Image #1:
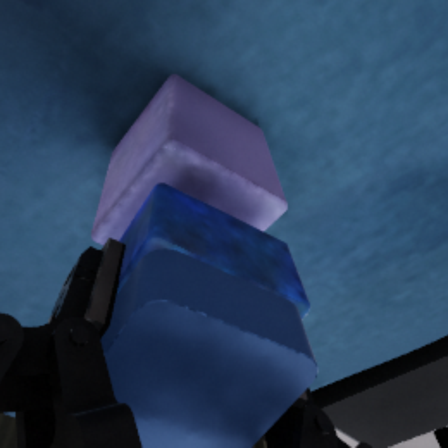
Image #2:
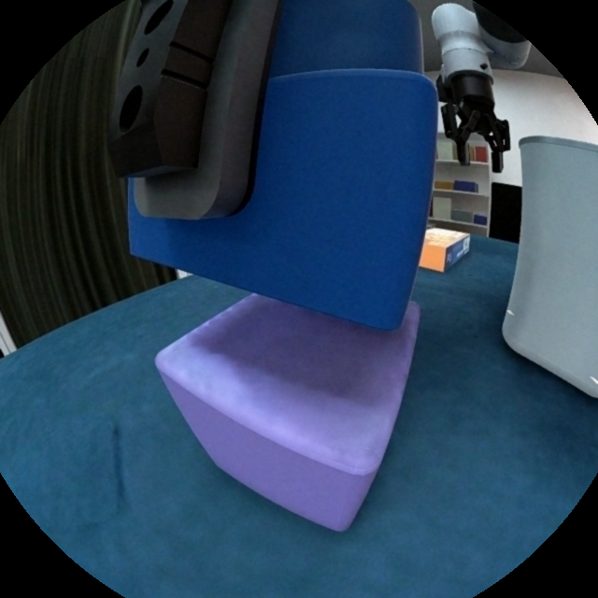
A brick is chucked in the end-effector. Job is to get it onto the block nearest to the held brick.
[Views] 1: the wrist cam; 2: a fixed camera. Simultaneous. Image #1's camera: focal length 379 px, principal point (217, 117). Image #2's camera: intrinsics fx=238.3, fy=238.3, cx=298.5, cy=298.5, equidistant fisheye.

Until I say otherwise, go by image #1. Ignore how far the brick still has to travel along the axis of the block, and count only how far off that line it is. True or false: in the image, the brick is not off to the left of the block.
False
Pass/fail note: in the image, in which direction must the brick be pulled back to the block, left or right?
Right
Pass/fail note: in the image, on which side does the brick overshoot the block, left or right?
Left
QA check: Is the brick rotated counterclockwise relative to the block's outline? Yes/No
Yes
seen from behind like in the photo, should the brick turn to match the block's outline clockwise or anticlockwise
clockwise
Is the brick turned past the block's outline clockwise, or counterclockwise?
counterclockwise
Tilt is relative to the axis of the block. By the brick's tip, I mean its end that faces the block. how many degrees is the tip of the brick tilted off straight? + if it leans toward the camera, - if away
-10°
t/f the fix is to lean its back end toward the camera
false
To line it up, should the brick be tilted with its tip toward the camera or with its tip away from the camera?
Tilt it 10° with its tip toward the camera.
